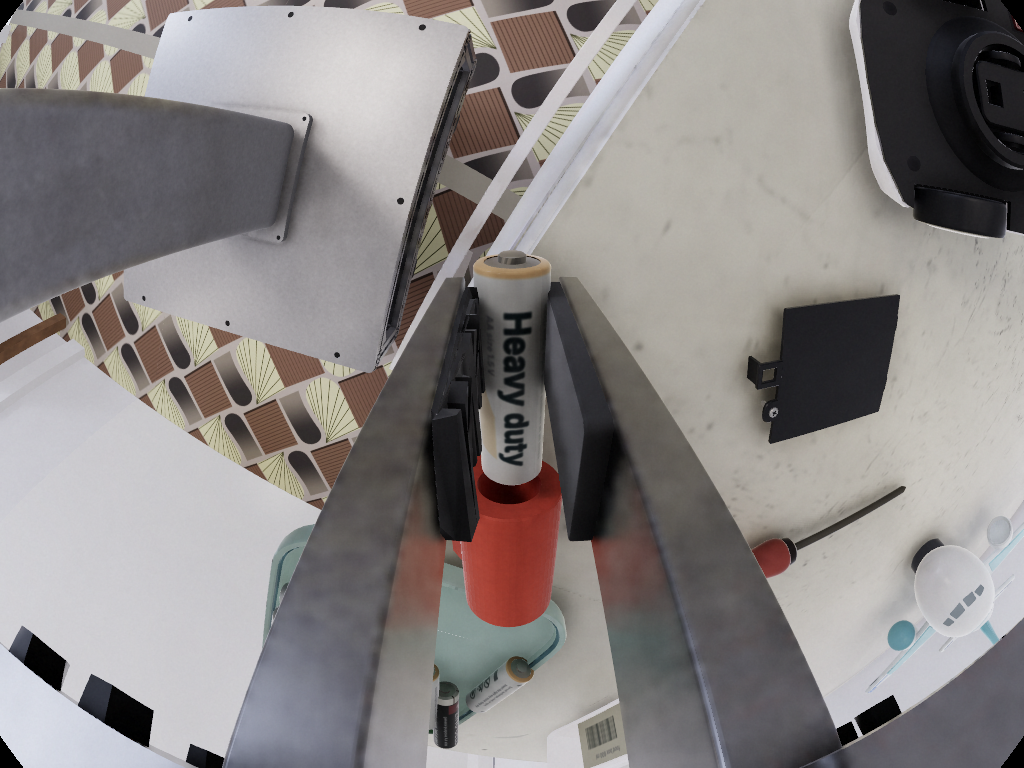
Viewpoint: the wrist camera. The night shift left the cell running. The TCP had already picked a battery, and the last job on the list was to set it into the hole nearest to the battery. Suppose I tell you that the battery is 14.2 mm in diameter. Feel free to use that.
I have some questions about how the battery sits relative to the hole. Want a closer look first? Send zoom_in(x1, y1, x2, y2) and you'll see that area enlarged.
zoom_in(330, 300, 630, 600)
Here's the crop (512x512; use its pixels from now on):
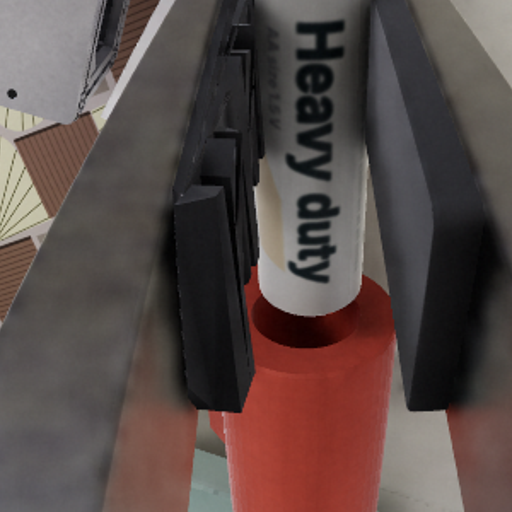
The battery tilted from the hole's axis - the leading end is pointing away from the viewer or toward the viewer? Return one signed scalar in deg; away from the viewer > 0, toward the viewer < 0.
5
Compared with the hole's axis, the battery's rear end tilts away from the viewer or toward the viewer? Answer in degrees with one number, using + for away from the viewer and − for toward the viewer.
-5
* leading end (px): (310, 284)
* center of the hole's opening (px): (306, 312)
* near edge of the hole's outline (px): (305, 348)
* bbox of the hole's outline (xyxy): [251, 280, 360, 348]
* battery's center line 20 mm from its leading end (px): (310, 164)
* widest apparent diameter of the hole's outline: 109 px
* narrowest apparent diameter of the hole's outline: 68 px
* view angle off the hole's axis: 51 degrees
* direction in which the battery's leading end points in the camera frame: [0.00, 0.86, 0.51]
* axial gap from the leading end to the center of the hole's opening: 5.1 mm
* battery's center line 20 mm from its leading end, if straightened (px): (311, 156)
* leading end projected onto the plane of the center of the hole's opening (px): (309, 313)
